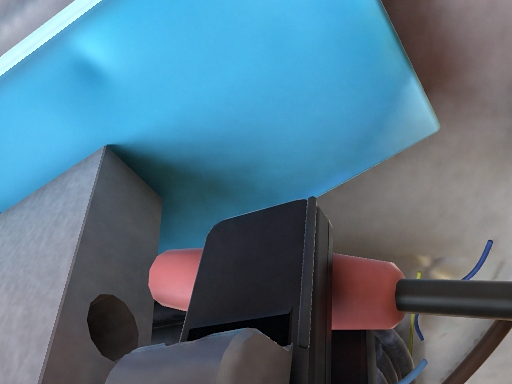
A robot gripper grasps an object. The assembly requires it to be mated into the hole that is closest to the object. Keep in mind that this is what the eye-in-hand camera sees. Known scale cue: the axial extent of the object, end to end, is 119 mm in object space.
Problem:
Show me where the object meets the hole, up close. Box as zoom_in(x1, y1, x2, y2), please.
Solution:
zoom_in(20, 164, 240, 384)
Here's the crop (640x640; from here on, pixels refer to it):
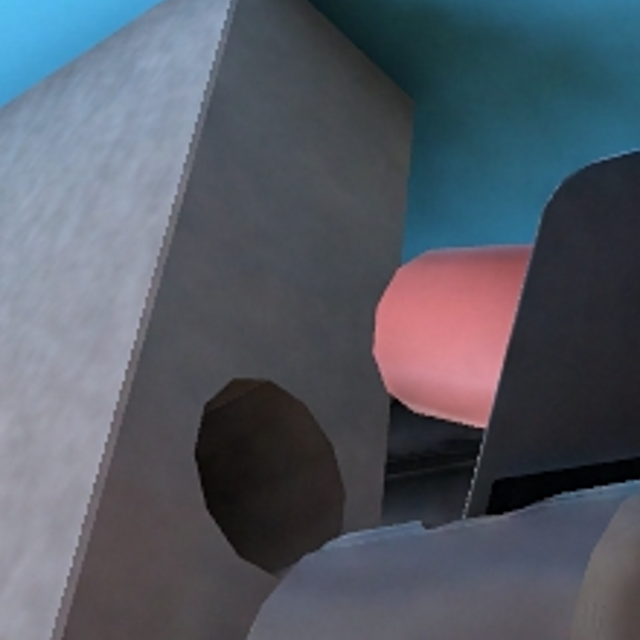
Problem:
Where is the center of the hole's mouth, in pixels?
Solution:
[274, 474]
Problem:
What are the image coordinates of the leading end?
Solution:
[418, 330]
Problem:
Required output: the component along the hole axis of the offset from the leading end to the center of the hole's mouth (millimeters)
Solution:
13
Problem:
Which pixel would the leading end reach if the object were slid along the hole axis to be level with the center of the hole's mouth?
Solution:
[283, 401]
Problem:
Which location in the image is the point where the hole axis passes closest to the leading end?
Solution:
[416, 402]
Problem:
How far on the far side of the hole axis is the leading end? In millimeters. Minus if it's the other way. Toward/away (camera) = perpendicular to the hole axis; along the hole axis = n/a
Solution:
5
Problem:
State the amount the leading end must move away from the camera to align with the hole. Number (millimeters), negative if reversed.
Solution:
-5
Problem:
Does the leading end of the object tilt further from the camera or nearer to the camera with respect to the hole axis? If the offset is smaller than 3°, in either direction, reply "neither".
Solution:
further
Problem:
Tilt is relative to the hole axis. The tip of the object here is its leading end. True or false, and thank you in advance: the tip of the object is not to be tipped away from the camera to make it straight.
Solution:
True
